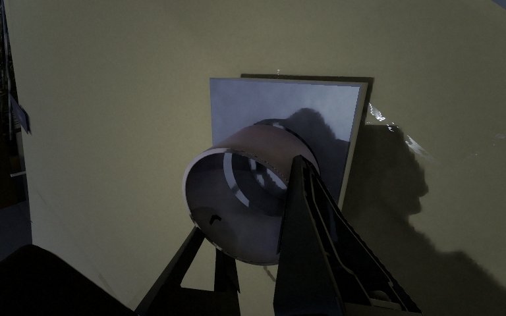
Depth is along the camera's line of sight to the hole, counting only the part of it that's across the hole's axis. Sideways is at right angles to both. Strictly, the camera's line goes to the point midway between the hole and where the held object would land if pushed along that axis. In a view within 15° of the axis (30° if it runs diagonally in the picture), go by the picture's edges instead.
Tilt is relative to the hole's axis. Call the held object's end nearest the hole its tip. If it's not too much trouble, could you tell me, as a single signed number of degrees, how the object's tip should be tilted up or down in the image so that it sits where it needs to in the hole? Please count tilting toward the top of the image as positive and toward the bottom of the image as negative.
-7°

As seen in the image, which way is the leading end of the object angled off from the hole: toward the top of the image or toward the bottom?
top

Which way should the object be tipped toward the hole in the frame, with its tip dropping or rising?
dropping

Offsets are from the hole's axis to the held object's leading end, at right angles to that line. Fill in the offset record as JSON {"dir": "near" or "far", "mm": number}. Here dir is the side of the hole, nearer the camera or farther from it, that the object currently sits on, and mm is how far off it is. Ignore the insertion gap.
{"dir": "near", "mm": 4.2}

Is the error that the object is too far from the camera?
No
